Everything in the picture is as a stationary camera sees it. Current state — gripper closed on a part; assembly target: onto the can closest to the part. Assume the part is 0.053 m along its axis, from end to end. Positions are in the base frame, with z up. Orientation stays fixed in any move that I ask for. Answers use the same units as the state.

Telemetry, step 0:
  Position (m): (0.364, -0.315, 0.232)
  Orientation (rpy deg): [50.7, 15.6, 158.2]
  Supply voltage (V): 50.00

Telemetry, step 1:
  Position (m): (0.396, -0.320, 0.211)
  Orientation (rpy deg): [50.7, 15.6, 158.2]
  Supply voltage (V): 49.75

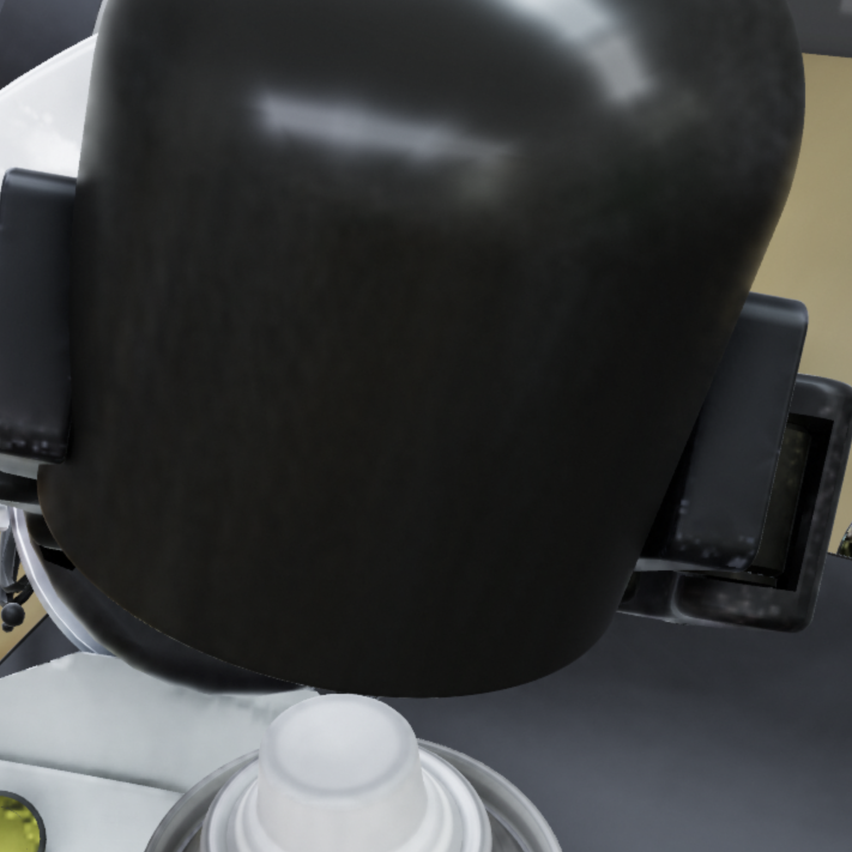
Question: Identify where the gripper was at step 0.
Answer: (0.364, -0.315, 0.232)
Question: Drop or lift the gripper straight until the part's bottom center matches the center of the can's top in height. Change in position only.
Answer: (0.000, 0.000, -0.031)
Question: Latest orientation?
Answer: [50.7, 15.6, 158.2]
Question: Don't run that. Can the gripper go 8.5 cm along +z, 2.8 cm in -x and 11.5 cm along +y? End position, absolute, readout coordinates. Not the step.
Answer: (0.368, -0.205, 0.296)
